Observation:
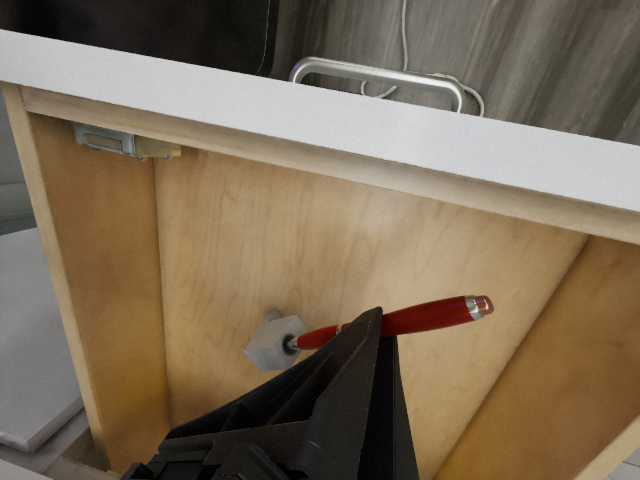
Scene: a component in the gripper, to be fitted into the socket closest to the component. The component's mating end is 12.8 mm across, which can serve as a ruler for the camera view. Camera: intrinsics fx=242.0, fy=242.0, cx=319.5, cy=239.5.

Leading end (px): (288, 345)
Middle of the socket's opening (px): (290, 344)
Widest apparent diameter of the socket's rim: 19 px
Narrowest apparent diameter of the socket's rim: 14 px
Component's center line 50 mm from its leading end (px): (339, 335)
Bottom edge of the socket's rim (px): (290, 354)
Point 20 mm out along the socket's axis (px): (307, 341)
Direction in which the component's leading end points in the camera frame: [-0.71, 0.38, 0.59]
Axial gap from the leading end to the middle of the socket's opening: 3.9 mm
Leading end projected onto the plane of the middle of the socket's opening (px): (285, 345)
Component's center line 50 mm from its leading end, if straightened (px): (339, 337)
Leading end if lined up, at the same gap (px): (293, 344)

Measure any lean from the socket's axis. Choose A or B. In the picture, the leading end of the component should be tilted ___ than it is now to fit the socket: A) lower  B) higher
B

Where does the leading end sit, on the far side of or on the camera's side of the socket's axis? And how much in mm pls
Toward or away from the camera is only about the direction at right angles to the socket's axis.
Camera's side, 4.4 mm

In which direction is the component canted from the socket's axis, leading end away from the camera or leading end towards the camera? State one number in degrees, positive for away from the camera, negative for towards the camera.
0
